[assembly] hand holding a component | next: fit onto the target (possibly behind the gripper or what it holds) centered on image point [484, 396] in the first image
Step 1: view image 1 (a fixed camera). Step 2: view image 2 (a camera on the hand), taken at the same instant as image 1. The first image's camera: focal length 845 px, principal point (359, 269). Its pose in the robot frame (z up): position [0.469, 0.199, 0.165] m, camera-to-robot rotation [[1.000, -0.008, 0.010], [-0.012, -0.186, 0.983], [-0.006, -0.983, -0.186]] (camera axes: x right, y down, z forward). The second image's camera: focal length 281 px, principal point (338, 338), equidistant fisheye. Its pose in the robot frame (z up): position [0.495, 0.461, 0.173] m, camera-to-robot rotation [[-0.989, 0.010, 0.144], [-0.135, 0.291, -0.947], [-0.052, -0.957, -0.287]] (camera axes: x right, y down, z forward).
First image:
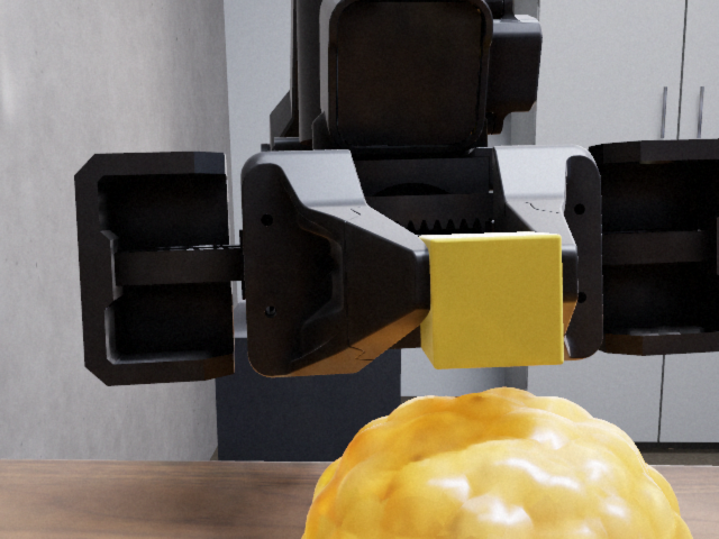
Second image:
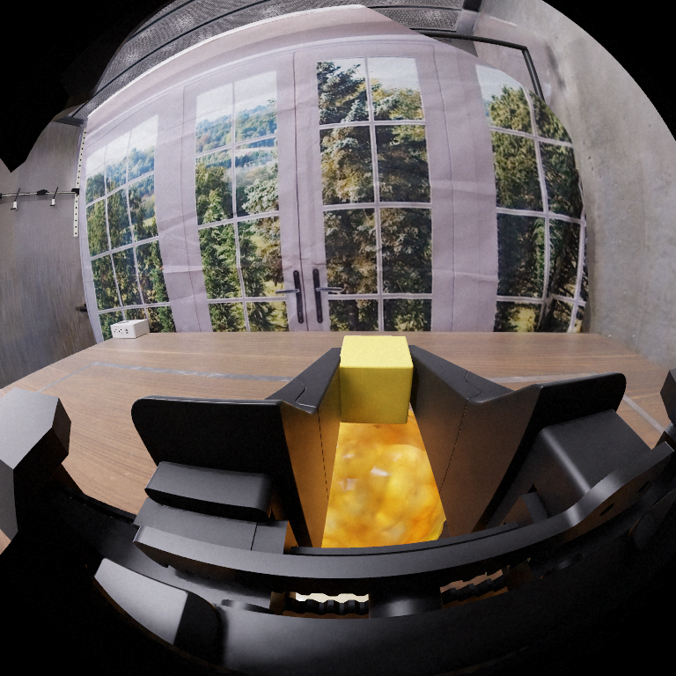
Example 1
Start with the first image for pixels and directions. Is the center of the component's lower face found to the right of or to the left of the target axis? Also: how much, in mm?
right, 0.4 mm
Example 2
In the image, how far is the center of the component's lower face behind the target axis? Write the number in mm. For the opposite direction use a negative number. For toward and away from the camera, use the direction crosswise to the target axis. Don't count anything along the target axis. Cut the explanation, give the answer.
-2.8
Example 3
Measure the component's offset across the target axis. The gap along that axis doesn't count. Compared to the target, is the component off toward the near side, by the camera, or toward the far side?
Toward the near side, 2.8 mm.
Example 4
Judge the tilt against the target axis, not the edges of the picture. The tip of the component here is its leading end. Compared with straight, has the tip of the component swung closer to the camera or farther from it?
closer
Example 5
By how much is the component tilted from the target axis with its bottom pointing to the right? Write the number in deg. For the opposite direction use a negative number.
3
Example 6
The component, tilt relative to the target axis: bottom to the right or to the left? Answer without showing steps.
right
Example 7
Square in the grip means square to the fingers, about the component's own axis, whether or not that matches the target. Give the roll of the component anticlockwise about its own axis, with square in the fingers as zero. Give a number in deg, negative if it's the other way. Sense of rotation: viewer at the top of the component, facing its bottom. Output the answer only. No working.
-6
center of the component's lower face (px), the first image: (487, 356)
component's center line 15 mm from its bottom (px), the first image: (485, 282)
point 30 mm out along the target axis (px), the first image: (488, 253)
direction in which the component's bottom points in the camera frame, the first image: [0.03, 1.00, 0.06]
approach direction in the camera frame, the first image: [0.01, 0.98, 0.19]
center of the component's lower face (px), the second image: (373, 404)
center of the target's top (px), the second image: (373, 427)
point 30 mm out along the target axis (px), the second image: (373, 359)
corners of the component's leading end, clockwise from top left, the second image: (345, 386), (402, 387), (407, 424), (340, 423)
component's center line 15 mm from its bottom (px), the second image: (374, 372)
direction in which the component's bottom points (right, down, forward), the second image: [0.04, 0.91, 0.40]
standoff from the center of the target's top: 9.4 mm
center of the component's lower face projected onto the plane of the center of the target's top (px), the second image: (373, 423)
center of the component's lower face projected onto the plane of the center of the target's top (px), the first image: (486, 401)
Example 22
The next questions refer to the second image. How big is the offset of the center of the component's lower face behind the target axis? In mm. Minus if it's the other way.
2.8
